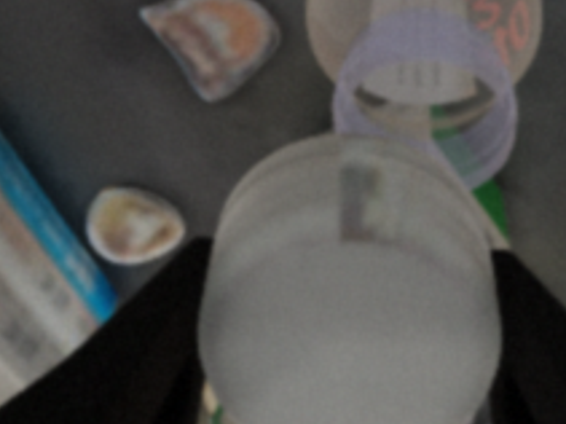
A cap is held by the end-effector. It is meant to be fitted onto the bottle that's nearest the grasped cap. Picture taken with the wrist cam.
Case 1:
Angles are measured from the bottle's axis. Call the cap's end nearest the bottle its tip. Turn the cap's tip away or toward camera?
toward
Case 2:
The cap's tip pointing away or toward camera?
away
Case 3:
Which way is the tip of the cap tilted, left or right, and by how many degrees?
Left, 4 degrees
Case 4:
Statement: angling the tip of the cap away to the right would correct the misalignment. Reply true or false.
true
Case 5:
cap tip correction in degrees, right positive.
4
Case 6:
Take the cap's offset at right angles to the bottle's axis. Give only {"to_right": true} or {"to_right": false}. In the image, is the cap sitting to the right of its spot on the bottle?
{"to_right": false}
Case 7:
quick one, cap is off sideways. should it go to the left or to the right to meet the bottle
to the right
